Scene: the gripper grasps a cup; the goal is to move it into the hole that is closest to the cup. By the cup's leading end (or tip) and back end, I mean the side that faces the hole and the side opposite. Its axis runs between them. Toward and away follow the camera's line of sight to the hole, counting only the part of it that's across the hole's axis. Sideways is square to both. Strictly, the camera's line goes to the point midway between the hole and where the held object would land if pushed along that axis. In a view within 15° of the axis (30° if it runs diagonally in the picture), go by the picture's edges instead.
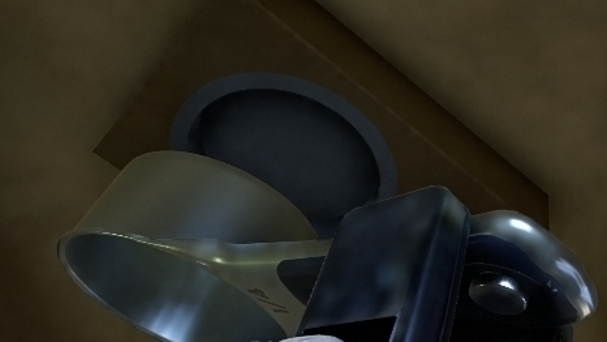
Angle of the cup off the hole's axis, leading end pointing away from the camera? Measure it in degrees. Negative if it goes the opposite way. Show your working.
Leading end at x=225, y=217
30 mm back along its center line: x=166, y=325
If it were straight, that would be at x=178, y=312
The difference has a component of 20.4 px farther from the camera
At about 2.58 px/mm, that's 20.4 / 2.58 = 7.9 mm
Its back end leans asin(7.9 / 30) = 15° that way, so its leading end points closer to the camera
=> -15
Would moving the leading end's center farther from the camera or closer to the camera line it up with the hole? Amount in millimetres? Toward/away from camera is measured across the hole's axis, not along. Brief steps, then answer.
Leading end at x=225, y=217, hole at x=282, y=171
Gap along the axis ≈ 27.1 mm
Pushed straight in, it lands at x=258, y=150
Its miss has a component of 9.8 px closer to the camera
Scale that way ≈ 2.57 px/mm
Offset = 9.8 / 2.57 = 3.8 mm
=> farther, 3.8 mm
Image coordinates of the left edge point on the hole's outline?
x=189, y=130
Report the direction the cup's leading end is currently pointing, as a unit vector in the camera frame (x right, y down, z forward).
[0.31, -0.73, 0.61]
